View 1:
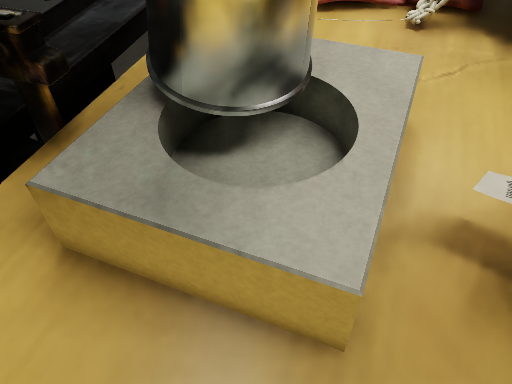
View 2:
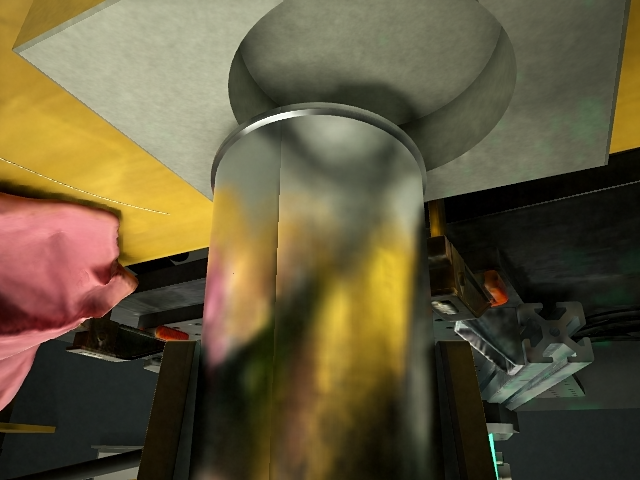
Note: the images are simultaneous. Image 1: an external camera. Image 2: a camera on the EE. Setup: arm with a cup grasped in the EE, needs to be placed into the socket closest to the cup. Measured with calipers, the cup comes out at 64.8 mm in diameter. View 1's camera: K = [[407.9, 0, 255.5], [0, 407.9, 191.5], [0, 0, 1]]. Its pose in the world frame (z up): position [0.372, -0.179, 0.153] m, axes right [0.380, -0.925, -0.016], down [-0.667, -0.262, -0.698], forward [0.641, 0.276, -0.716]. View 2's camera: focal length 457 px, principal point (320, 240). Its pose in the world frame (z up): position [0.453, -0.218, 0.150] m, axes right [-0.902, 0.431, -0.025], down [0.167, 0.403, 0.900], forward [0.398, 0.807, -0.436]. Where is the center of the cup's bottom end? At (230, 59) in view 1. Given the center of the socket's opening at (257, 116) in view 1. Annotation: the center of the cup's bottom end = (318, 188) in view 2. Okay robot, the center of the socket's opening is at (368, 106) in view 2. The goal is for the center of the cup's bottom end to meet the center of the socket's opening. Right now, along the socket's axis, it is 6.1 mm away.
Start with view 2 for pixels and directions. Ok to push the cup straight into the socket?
Not yet. Tilt the cup's back end 9° farther from the camera, pivoting on its leading end. Shift the cup 14 mm right and 29 mm closer to the camera. Then push it straight in.
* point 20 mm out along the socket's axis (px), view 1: (257, 64)
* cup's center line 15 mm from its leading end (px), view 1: (231, 24)
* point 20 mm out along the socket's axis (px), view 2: (369, 172)
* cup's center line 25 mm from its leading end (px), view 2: (317, 257)
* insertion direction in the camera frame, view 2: [0.03, -0.90, 0.44]
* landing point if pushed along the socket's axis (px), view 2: (319, 172)
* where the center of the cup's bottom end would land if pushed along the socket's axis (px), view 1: (231, 73)
